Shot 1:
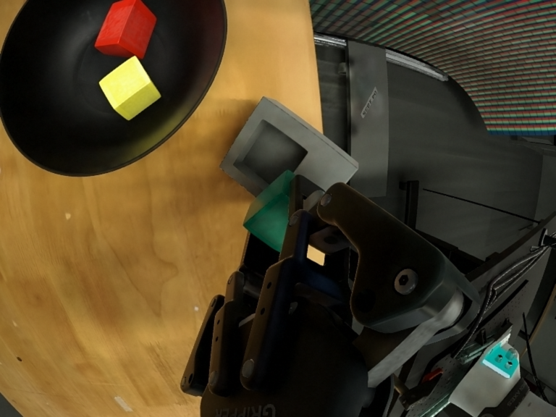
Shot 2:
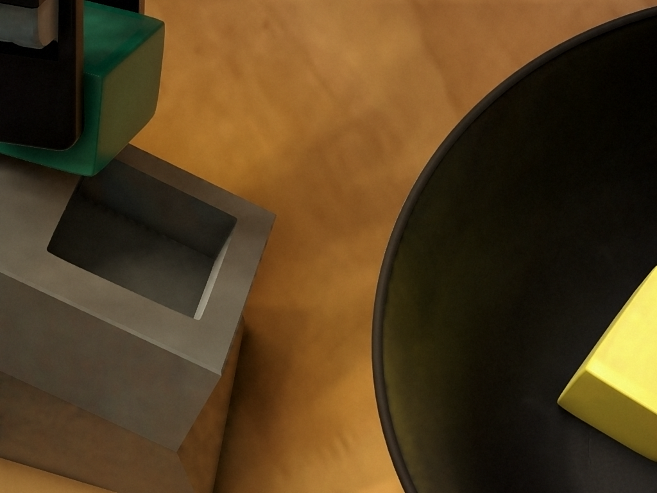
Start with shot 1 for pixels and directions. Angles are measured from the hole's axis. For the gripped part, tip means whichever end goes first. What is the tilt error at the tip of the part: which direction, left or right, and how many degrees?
Left, 11°
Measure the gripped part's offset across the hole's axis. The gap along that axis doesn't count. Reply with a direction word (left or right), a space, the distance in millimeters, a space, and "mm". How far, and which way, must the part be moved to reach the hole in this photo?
left 15 mm
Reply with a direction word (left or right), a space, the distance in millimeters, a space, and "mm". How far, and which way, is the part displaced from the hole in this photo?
right 15 mm
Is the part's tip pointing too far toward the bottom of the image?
No
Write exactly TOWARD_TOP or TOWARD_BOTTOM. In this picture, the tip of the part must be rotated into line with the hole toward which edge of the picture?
TOWARD_BOTTOM
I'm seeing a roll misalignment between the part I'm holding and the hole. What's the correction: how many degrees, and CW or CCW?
11° CCW
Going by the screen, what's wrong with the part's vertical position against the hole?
It's low
